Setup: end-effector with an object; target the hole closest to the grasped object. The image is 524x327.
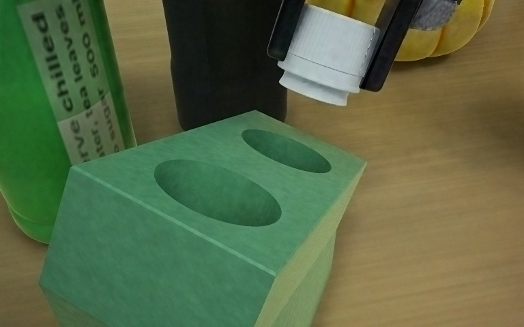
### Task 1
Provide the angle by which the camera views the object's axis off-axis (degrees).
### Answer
83
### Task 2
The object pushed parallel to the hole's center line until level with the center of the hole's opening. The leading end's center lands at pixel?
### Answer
(292, 143)
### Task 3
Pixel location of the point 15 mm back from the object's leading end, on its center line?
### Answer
(326, 53)
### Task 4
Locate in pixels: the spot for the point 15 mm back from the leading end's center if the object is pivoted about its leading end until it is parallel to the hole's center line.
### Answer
(328, 54)
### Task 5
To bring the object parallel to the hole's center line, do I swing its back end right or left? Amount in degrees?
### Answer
3 deg right
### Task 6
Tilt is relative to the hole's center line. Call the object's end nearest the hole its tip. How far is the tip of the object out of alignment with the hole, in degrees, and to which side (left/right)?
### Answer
3 degrees, right
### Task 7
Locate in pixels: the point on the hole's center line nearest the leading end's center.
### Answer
(307, 98)
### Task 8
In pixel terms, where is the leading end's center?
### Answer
(312, 93)
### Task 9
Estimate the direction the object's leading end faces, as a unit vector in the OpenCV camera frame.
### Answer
[-0.31, 0.91, 0.27]
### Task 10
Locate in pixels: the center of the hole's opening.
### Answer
(286, 150)
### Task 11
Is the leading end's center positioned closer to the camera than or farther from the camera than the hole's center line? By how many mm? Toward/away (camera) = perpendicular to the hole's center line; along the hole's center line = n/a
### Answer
12 mm farther
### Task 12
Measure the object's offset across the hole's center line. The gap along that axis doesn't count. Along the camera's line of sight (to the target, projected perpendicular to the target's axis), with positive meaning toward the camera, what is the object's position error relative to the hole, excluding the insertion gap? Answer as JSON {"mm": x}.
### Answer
{"mm": -12}
